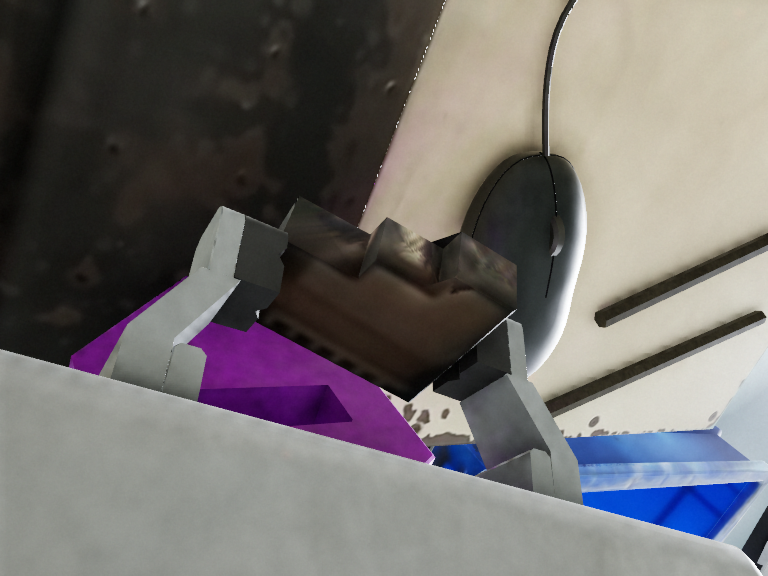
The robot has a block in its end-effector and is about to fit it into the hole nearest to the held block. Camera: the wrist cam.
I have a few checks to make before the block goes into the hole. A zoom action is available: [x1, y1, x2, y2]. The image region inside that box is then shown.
[90, 120, 540, 570]
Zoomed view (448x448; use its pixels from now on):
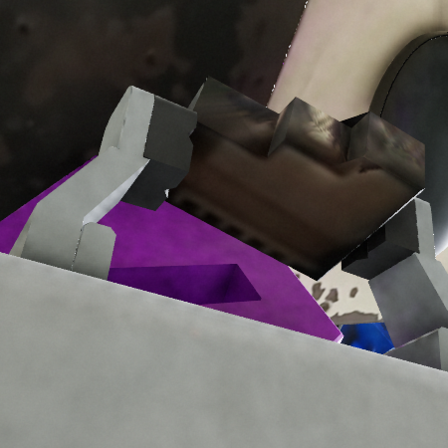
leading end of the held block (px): (239,216)
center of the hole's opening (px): (170,285)
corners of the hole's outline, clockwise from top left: (68,269), (237,263), (262,300), (86,312)
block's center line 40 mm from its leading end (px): (328,110)
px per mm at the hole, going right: 3.7
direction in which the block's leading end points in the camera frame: [-0.52, 0.60, 0.61]
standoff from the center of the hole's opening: 29.1 mm
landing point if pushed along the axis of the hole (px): (206,308)
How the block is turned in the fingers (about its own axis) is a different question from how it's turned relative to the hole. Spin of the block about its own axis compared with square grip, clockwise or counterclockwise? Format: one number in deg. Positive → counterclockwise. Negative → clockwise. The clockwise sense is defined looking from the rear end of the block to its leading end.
-13
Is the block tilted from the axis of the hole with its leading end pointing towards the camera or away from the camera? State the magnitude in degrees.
away, 18°
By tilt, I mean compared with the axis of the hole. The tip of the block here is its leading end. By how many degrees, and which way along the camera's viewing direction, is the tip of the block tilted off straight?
18° away from the camera
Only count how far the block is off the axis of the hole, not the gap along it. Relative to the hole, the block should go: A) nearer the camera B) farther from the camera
B
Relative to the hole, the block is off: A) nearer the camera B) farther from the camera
A
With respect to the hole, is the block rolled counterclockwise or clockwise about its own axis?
clockwise
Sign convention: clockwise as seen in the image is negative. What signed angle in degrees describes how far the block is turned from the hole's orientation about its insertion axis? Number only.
-31
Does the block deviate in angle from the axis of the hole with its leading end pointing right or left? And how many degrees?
left, 14°
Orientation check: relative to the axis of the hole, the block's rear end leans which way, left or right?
right
